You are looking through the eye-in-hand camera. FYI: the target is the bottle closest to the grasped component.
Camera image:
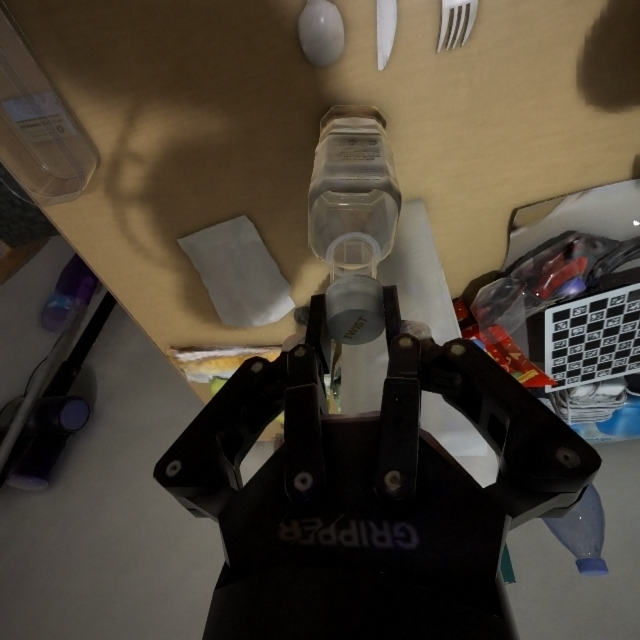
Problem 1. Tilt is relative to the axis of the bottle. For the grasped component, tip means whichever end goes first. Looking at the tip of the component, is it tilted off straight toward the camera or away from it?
Toward

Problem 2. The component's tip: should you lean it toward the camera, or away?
away

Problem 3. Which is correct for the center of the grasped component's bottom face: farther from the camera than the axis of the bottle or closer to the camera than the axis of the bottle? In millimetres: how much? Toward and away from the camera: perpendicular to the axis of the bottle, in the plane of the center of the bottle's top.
Farther, 2 mm

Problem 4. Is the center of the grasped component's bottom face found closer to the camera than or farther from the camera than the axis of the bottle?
Farther

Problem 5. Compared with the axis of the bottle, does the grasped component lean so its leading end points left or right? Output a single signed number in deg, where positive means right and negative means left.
-1
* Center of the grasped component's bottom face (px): (354, 296)
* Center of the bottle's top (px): (353, 278)
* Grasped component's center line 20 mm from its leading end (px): (355, 325)
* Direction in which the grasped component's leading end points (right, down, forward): [0.03, -0.77, 0.64]
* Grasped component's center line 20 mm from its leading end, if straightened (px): (354, 323)
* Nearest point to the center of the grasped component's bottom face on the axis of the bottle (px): (353, 293)
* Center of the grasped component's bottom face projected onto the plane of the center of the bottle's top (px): (354, 282)
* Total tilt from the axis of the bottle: 5°
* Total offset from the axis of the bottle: 2 mm
